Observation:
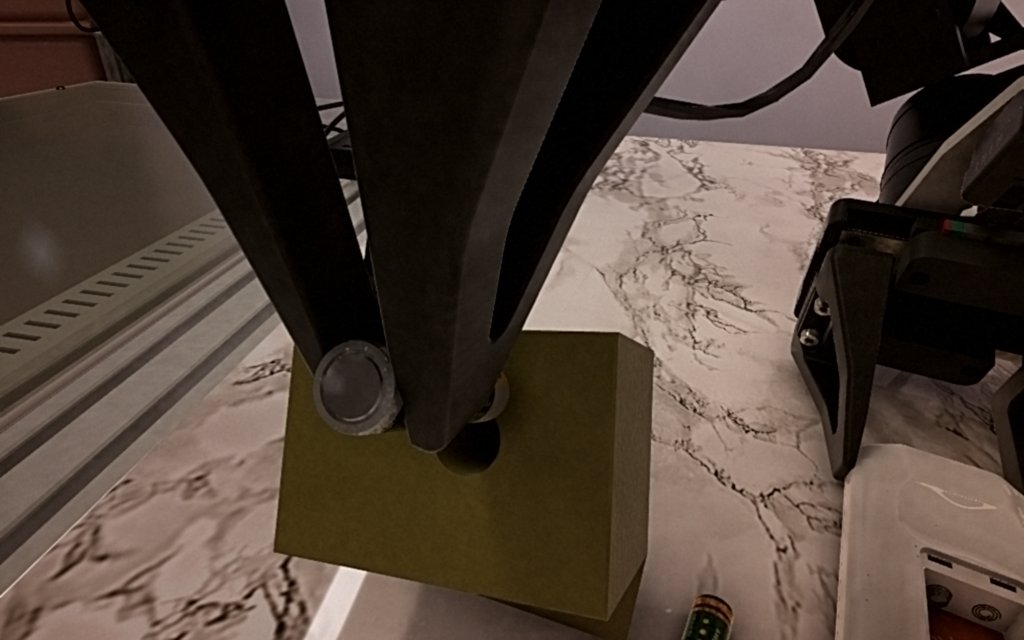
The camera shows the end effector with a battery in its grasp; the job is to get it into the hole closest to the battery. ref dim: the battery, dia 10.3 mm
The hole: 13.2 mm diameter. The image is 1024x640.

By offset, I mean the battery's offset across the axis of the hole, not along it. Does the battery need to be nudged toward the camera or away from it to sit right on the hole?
Away from it
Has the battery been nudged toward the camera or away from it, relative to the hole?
Toward it
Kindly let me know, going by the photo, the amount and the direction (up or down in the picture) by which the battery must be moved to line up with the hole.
Down, 7.9 mm
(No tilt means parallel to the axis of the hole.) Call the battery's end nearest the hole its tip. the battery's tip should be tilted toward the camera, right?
yes
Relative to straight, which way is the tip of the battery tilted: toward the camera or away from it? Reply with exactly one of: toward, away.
away
